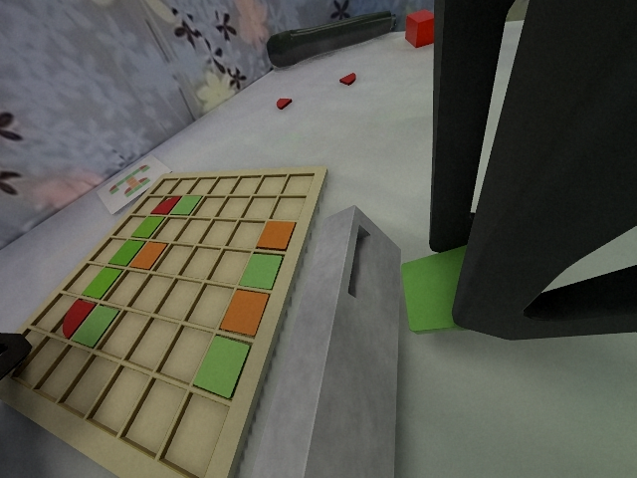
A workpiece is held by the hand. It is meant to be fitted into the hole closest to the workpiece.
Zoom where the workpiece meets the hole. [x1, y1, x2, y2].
[260, 150, 530, 420]
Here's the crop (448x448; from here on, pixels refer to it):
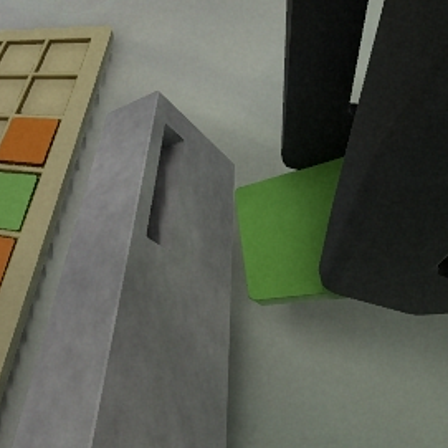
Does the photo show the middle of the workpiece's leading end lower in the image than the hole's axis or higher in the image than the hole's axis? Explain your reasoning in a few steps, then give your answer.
Leading end at (244, 242), hole at (167, 182)
Gap along the axis ≈ 11.2 mm
Pushed straight in, it lands at (198, 245)
Its miss has a component of 66.5 px down in the image
Scale that way ≈ 4.41 px/mm
Offset = 66.5 / 4.41 = 15.1 mm
Answer: lower
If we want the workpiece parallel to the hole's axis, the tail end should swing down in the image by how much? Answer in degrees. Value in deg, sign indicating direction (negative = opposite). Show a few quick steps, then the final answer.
Leading end at (244, 242)
10 mm back along its center line: (293, 232)
If it were straight, that would be at (294, 238)
The difference has a component of 6.2 px up in the image
At about 5.41 px/mm, that's 6.2 / 5.41 = 1.1 mm
Its tail end leans asin(1.1 / 10) = 6° that way, so its leading end points down in the image
Answer: +6
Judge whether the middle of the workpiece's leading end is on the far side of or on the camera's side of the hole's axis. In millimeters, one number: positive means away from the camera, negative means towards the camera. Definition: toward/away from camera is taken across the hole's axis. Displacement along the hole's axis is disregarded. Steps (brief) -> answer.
Leading end at (244, 242), hole at (167, 182)
Gap along the axis ≈ 11.2 mm
Pushed straight in, it lands at (198, 245)
Its miss has a component of 18.0 px away from the camera
Scale that way ≈ 2.42 px/mm
Offset = 18.0 / 2.42 = 7.4 mm
Answer: +7.4
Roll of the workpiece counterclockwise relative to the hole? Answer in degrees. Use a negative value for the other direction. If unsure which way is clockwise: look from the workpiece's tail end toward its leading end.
0
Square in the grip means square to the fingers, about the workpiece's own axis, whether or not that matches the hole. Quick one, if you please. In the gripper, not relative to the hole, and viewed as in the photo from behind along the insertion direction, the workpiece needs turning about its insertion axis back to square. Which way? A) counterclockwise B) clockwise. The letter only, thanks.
B
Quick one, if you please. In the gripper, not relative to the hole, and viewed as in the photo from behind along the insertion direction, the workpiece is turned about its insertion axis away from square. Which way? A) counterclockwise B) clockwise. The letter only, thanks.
A
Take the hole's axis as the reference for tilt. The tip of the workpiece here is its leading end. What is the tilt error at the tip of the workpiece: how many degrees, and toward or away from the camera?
6° toward the camera
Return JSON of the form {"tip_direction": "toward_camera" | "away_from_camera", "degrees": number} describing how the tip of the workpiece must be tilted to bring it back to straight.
{"tip_direction": "away_from_camera", "degrees": 6}
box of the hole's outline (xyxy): [145, 122, 185, 252]
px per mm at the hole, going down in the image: 4.4
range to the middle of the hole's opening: 8.3 cm
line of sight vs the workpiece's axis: 70°
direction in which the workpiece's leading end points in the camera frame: [-0.73, 0.36, 0.59]
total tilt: 9°
